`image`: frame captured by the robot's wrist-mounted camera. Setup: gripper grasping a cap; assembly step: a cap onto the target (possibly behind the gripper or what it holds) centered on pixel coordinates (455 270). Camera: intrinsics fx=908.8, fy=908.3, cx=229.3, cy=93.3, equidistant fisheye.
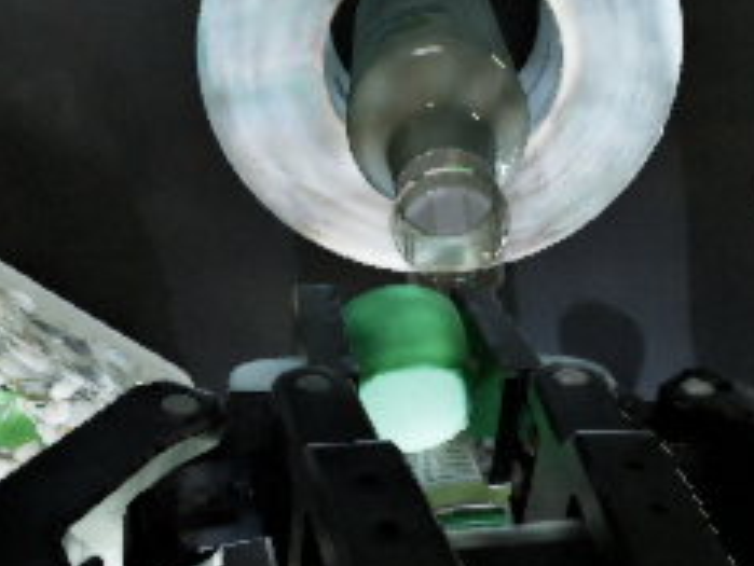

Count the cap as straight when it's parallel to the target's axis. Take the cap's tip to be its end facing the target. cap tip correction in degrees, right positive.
8
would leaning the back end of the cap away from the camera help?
no
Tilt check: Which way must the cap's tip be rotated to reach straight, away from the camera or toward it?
The tip must be rotated 8° away from the camera.
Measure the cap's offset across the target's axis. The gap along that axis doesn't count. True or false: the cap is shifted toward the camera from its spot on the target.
False
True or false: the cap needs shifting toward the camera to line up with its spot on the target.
True
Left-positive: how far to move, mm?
-12 mm
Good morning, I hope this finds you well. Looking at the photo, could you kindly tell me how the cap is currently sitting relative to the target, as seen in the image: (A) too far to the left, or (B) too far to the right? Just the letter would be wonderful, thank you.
A
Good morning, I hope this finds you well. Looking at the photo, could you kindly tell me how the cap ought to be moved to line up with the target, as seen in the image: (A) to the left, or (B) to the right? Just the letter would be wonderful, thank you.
B
